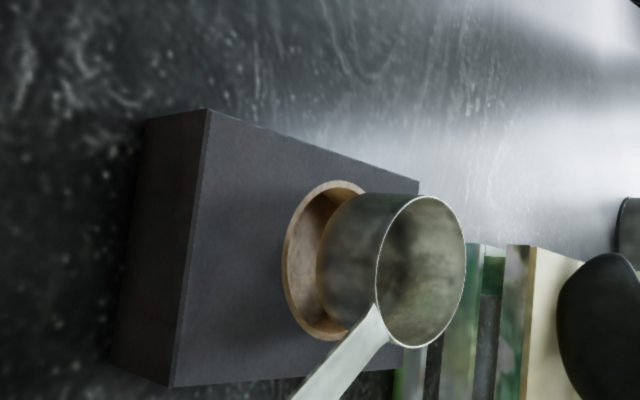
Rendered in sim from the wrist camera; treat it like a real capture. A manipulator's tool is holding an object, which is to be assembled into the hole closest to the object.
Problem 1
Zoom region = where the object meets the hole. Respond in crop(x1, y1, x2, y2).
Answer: crop(210, 130, 480, 400)
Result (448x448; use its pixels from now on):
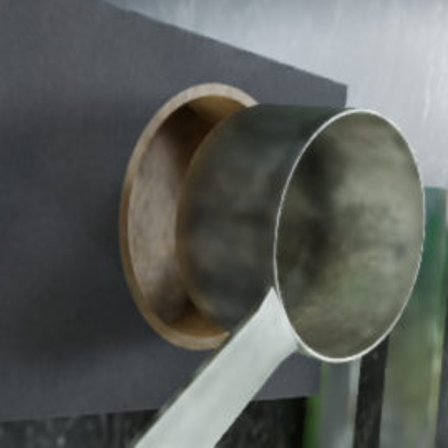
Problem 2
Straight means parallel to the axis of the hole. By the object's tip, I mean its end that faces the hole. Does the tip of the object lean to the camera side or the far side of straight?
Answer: It leans to the far side, by 2.9°.
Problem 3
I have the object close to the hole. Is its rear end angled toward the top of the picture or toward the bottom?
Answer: Bottom
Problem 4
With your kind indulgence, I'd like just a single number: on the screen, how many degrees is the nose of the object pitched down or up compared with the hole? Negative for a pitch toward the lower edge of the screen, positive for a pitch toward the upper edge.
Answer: +3.2°
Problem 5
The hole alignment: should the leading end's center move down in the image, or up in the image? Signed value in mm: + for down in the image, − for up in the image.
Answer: +0.3
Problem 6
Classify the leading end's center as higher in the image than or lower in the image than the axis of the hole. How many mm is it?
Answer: 0.3 mm higher
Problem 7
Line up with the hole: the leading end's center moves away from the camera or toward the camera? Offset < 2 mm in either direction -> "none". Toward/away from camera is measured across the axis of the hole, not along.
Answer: none
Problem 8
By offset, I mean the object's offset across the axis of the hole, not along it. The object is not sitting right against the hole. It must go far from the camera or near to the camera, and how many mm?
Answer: Near to the camera, by 0.9 mm.
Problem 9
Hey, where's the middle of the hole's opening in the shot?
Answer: [215, 215]
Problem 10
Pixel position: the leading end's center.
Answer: [249, 217]
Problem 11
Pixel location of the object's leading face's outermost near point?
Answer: [170, 209]
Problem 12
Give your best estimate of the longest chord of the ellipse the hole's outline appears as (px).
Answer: 243
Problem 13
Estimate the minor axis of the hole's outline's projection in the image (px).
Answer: 158
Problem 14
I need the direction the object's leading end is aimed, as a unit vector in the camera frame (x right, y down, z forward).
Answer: [-0.69, -0.05, 0.72]
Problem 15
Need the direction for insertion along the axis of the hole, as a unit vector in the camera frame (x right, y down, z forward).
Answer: [-0.73, 0.00, 0.68]
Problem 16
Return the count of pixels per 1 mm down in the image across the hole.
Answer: 5.3
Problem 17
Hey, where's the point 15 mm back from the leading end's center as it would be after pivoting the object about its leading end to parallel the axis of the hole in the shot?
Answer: [317, 223]
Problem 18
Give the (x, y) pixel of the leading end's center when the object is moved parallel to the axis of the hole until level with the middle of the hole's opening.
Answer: [218, 214]
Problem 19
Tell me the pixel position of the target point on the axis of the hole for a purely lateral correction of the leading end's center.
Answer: [246, 218]
